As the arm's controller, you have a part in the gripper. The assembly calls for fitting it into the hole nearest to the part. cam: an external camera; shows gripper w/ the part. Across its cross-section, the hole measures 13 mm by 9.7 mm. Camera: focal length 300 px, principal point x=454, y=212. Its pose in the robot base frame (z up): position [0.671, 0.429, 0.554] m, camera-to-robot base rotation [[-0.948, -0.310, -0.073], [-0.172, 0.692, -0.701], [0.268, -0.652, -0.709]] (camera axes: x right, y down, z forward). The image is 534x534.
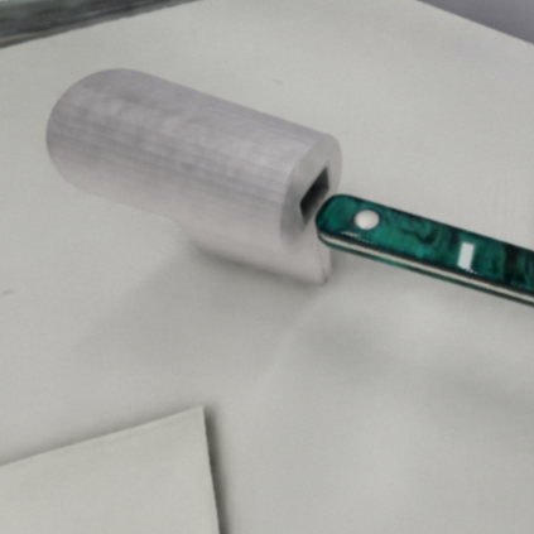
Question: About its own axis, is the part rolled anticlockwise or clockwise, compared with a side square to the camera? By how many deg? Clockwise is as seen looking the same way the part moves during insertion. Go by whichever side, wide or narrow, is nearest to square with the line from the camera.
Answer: clockwise, 31°
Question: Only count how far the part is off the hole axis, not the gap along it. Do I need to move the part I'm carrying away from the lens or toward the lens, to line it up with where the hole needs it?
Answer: I need to move it toward the lens.
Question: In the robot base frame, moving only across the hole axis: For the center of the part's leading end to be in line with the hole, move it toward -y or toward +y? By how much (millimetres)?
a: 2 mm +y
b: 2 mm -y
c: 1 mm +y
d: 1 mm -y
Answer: b
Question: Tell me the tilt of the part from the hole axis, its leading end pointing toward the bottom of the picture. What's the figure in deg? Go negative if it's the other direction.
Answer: +1
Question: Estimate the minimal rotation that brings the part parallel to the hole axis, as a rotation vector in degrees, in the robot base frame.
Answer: [0, -2, 1]
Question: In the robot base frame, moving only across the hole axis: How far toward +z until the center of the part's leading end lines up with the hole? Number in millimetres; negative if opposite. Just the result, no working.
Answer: +4
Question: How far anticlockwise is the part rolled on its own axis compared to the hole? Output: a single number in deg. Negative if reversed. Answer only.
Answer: +1
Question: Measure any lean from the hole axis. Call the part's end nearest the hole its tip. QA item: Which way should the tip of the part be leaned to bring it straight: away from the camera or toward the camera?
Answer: The tip should be leaned 2° toward the camera.
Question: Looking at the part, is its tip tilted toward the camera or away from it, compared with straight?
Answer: away
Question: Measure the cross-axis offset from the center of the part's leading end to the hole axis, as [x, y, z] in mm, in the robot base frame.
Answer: [0.0, -2.4, 4.0]
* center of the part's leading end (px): x=321, y=215
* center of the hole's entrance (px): x=315, y=195
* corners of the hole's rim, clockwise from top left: x=326, y=164, x=329, y=190, x=304, y=226, x=299, y=202
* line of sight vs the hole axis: 70°
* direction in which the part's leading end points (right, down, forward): [-0.95, -0.29, -0.04]
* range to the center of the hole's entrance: 8.2 cm
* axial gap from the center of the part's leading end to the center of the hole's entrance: 2 mm
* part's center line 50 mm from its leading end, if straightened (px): x=507, y=274
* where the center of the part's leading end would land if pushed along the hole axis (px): x=312, y=212
